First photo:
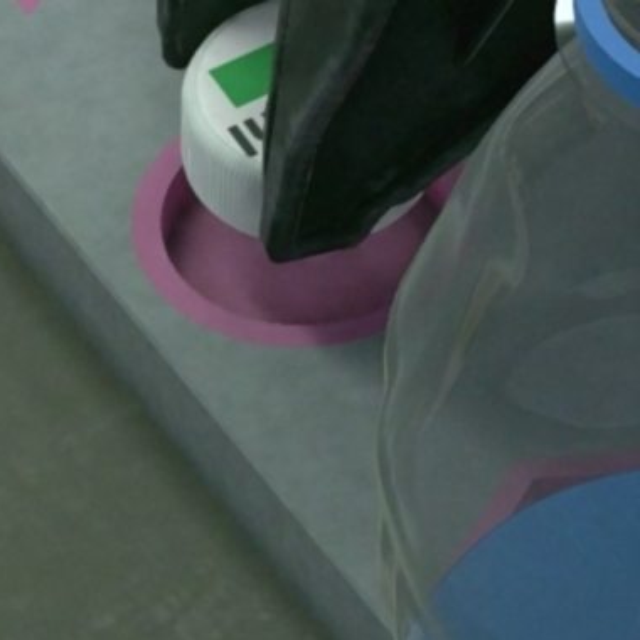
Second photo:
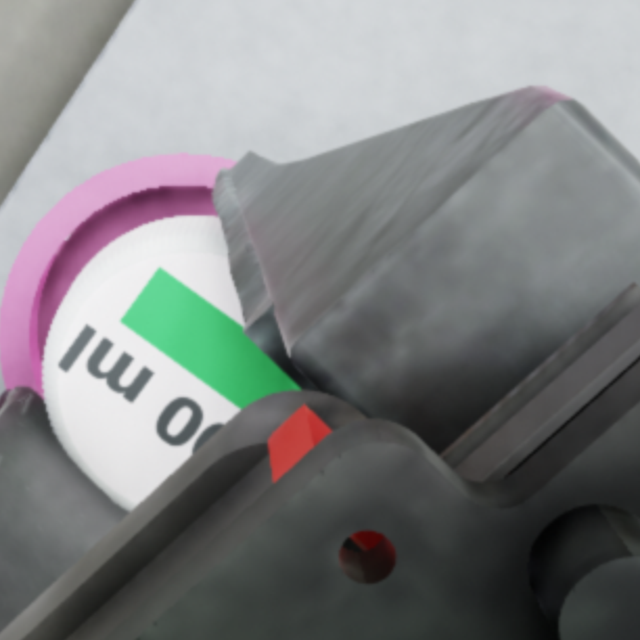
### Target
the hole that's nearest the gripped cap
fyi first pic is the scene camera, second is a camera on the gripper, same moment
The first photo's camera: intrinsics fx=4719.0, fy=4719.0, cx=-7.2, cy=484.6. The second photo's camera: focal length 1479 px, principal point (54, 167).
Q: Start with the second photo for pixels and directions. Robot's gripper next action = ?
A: Swing the gripped cap's rear end 3.2° toward the top of the picture, pivoting on its leading end. Move the gripped cap 2 mm to the left. Then push it straight in.
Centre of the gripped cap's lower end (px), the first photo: (309, 146)
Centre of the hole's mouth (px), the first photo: (304, 216)
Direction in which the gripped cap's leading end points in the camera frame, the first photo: [0.06, 0.59, 0.81]
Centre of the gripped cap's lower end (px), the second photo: (198, 359)
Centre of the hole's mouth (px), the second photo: (183, 340)
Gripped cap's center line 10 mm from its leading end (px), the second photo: (192, 380)
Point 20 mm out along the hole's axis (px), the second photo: (176, 370)
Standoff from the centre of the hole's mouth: 11 mm
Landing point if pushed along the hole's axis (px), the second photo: (200, 343)
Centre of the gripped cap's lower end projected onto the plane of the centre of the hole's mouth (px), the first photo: (312, 205)

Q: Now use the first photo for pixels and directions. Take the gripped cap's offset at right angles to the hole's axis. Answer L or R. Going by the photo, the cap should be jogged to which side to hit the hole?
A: L

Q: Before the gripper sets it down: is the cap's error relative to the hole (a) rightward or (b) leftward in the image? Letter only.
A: a
